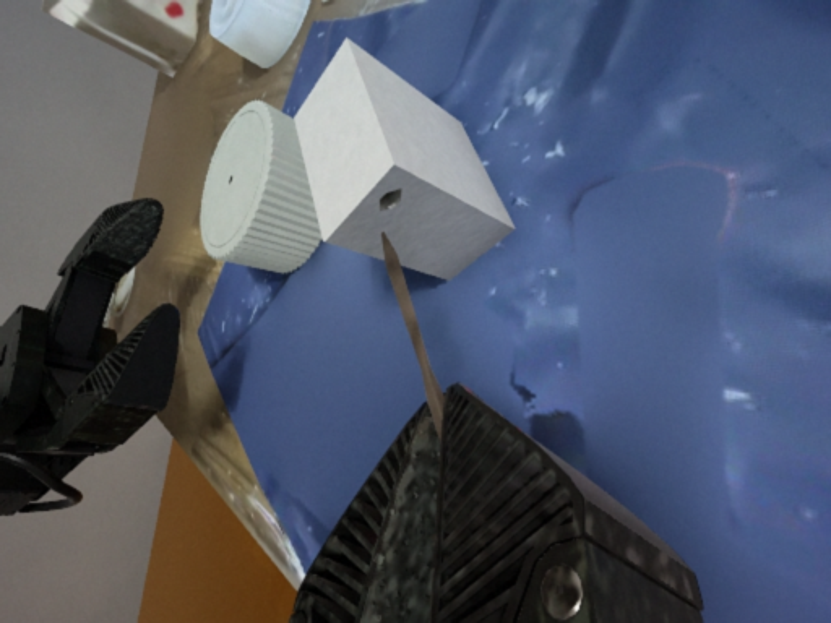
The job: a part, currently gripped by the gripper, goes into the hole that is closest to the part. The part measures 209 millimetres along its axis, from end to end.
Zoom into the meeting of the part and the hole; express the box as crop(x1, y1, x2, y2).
crop(310, 150, 480, 320)
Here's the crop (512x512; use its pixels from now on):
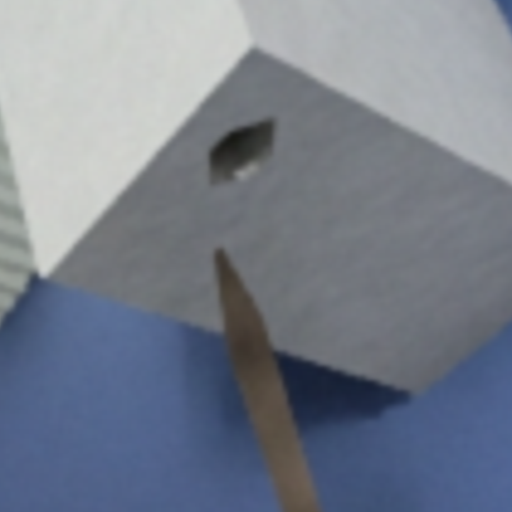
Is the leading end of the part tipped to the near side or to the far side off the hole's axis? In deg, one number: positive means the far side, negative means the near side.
1
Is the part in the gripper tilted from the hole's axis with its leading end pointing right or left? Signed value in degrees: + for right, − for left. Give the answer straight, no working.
0
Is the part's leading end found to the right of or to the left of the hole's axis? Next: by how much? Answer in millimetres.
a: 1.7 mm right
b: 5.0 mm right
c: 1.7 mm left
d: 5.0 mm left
d
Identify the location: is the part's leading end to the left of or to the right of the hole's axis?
Left
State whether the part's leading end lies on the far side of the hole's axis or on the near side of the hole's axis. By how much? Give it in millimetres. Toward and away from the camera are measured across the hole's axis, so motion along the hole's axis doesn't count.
Far side, 6.9 mm
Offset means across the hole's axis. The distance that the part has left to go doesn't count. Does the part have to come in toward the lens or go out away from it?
in
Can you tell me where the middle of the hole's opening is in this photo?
(241, 152)
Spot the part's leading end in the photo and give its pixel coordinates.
(218, 251)
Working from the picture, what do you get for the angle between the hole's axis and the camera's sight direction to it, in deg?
48 degrees
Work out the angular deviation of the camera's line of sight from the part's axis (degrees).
50 degrees
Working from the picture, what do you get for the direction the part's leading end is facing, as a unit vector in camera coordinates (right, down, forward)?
[-0.28, -0.84, 0.47]
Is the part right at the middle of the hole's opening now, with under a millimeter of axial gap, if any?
No
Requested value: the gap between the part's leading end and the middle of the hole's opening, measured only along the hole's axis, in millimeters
4.4 mm
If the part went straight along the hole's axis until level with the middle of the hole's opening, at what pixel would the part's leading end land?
(207, 216)
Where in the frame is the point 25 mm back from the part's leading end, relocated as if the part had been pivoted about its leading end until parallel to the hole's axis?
(289, 472)
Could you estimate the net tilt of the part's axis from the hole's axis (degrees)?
1 degree
